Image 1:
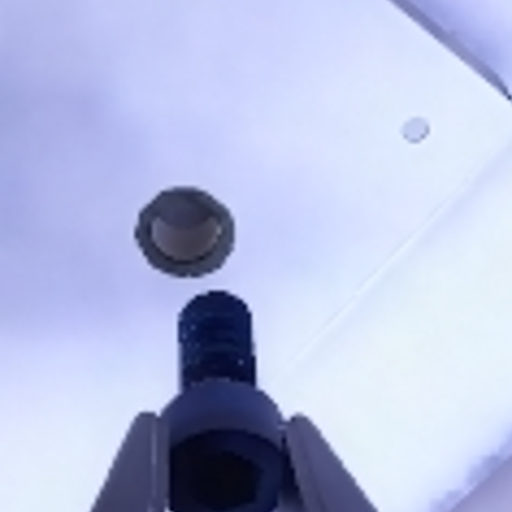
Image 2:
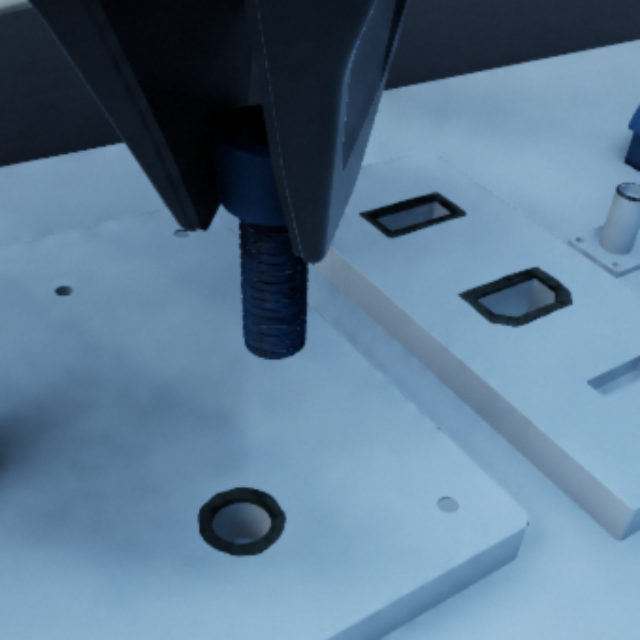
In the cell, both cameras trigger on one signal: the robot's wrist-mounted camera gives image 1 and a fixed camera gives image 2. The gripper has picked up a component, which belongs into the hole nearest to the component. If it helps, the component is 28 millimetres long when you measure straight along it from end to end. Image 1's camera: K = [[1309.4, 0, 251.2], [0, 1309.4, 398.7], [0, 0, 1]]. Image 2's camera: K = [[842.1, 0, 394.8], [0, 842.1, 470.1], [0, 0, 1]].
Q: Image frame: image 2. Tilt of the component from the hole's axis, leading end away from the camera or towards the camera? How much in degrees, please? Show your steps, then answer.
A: If it were straight, the component would be seen about 52° from end-on
It's seen about 51° from end-on
Its rear end leans 52 - 51 = 1° towards the camera, so its leading end points away from the camera
=> Away, 1 degree

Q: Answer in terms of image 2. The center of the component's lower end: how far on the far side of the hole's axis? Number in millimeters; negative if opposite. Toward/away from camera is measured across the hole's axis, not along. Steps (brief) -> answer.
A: Image 2: leading end at [274, 339], hole at [241, 520]
Image 1: leading end at [215, 319], hole at [185, 234]
Let g be the gap along the axis, d the offset away from image 2's camera, and s the offset to the right in image 2
s ≈ 4.9 mm
In image 2 it looks 23.1 mm out along the axis: 0.64 g + 0.77 d - 0.02 s = 23.1
In image 1 it looks 9.3 mm out along the axis: 0.47 g - 0.82 d - 0.32 s = 9.3
Solving: g = 30.9 mm, d = 4.5 mm
=> 4.5

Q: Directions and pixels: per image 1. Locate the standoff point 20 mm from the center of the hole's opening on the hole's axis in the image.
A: [187, 313]

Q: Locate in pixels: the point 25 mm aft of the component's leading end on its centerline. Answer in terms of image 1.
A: [222, 462]

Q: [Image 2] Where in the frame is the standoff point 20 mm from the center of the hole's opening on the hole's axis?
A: [238, 424]

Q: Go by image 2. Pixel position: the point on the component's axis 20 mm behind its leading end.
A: [274, 198]

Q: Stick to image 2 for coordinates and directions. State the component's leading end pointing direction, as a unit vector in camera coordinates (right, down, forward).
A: [-0.10, 0.68, 0.73]

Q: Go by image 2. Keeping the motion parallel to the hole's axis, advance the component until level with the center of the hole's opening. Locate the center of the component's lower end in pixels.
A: [273, 498]

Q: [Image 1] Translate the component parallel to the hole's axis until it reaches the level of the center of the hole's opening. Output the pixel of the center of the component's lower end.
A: [207, 192]
